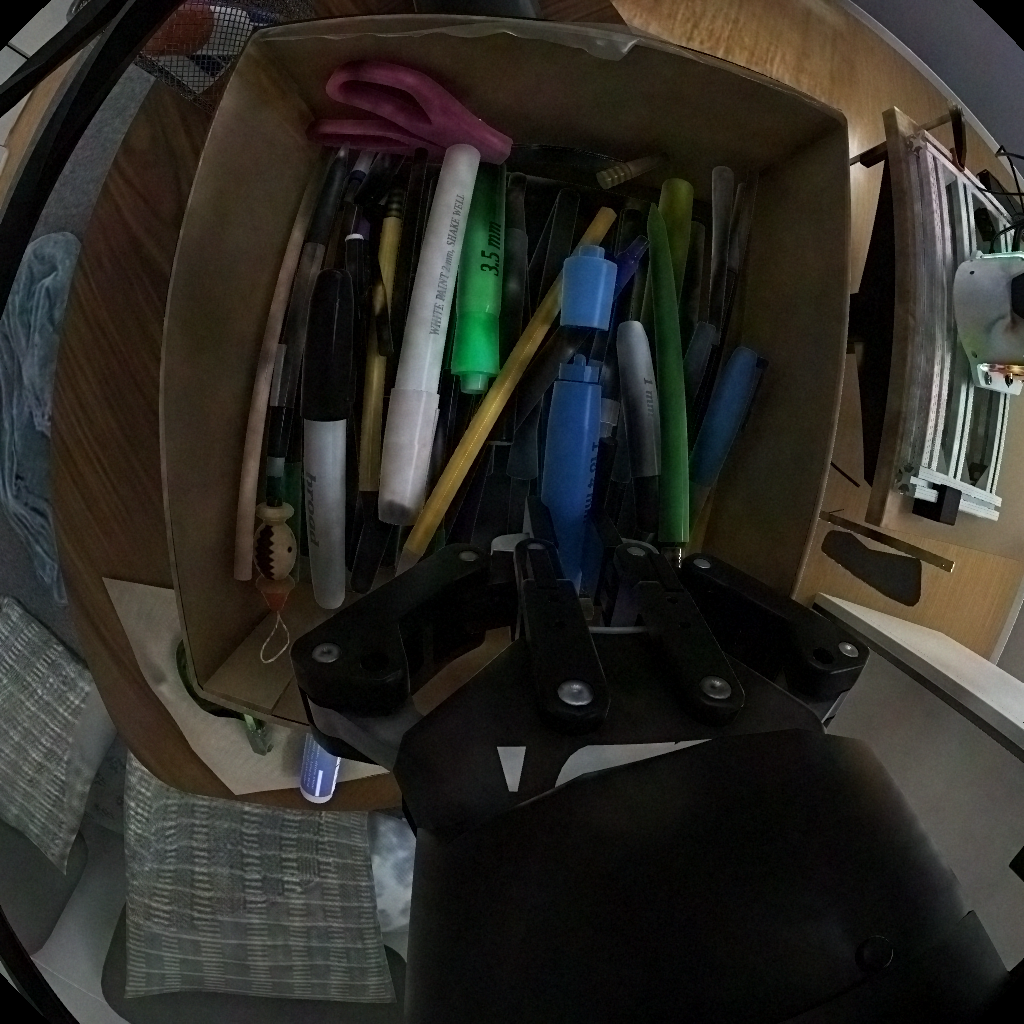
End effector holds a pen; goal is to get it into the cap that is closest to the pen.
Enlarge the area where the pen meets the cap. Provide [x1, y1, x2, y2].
[480, 280, 680, 480]
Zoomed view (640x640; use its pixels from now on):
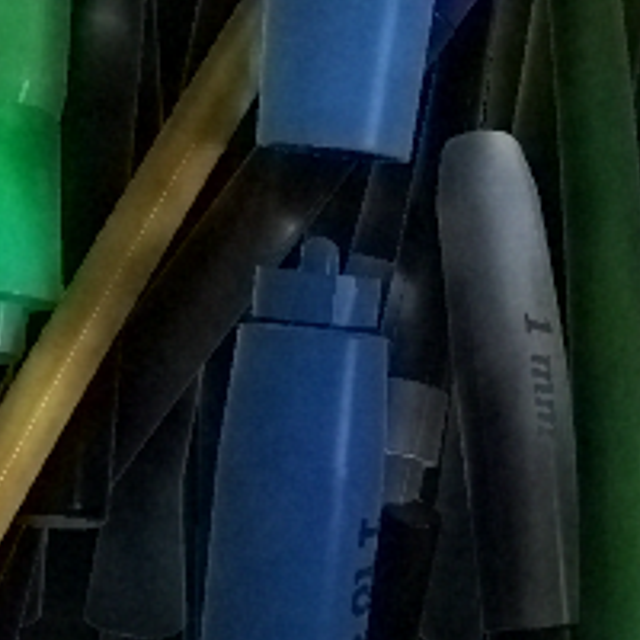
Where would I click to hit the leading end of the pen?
(321, 237)
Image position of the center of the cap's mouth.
(333, 152)
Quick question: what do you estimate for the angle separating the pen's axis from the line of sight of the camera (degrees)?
89°
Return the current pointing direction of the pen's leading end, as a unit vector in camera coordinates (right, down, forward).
[0.07, -0.95, -0.32]
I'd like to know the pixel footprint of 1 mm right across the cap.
9.7
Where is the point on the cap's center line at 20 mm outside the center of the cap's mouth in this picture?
(313, 341)
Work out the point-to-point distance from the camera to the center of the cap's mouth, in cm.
16.0 cm
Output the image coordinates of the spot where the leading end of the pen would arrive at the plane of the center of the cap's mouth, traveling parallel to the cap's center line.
(330, 151)
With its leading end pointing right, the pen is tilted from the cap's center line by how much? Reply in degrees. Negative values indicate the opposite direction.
-1
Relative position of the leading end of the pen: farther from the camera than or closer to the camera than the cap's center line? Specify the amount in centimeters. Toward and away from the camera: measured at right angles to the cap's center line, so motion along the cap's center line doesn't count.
Can't tell exactly from this view: somewhere between 0.8 cm closer and 1.4 cm farther. A closer look or another angle would help.
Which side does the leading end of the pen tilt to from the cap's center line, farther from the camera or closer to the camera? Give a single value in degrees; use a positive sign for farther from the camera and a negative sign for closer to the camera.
1
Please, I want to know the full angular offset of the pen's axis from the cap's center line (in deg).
1°
